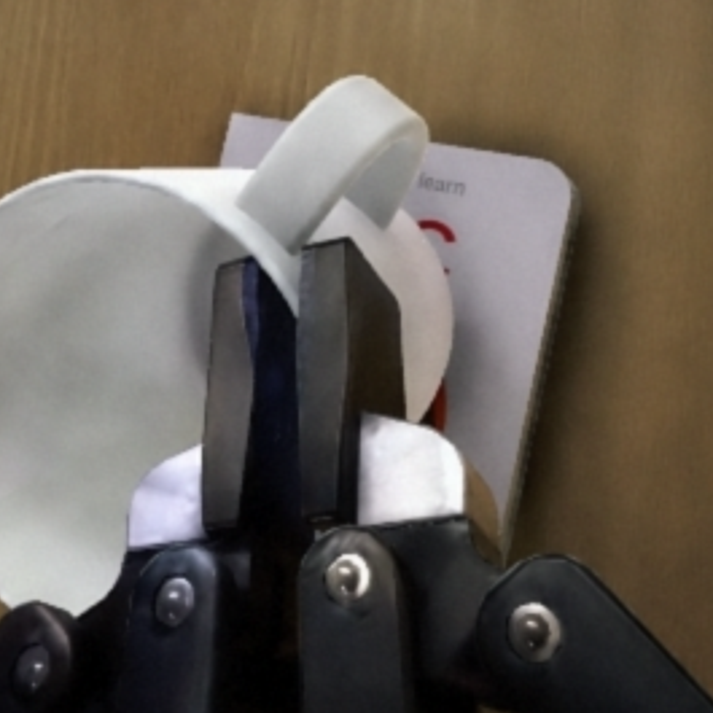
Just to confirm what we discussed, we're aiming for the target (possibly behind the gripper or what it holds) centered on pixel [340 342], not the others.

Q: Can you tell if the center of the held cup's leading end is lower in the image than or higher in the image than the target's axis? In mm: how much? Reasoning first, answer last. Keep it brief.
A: Leading end at (316, 312), target at (340, 342)
Gap along the axis ≈ 11.6 mm
Pushed straight on, it lands at (337, 315)
Its miss has a component of 25.8 px toward the top of the picture
Scale that way ≈ 4.3 px/mm
Offset = 25.8 / 4.3 = 6.0 mm
Answer: higher, 6.0 mm

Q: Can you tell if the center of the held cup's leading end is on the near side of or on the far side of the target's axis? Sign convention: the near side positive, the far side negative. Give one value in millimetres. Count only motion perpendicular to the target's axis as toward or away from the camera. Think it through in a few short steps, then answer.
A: Leading end at (316, 312), target at (340, 342)
Gap along the axis ≈ 11.6 mm
Pushed straight on, it lands at (337, 315)
Its miss has a component of 6.7 px to the far side
Scale that way ≈ 3.9 px/mm
Offset = 6.7 / 3.9 = 1.7 mm
Answer: -1.7

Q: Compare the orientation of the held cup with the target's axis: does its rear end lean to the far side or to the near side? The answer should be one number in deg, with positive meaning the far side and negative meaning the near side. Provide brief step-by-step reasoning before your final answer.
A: Leading end at (316, 312)
50 mm back along its center line: (215, 366)
If it were straight, that would be at (197, 294)
The difference has a component of 21.9 px to the near side
At about 4.81 px/mm, that's 21.9 / 4.81 = 4.6 mm
Its rear end leans asin(4.6 / 50) = 5° that way, so its leading end points to the far side
Answer: -5

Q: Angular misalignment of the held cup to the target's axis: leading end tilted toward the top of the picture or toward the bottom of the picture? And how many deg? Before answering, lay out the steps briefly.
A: Leading end at (316, 312)
50 mm back along its center line: (215, 366)
If it were straight, that would be at (197, 294)
The difference has a component of 69.0 px toward the bottom of the picture
At about 5.71 px/mm, that's 69.0 / 5.71 = 12.1 mm
Its rear end leans asin(12.1 / 50) = 14° that way, so its leading end points toward the top of the picture
Answer: up, 14°

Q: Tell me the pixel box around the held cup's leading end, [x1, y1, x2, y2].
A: [193, 173, 453, 450]

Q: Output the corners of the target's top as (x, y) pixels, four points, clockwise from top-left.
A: (230, 111), (580, 163), (480, 635), (136, 494)

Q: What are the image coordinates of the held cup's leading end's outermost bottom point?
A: (312, 448)

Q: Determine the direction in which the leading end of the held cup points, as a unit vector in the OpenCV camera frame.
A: [0.38, -0.07, 0.92]

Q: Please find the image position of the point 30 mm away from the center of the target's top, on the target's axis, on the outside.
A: (282, 337)
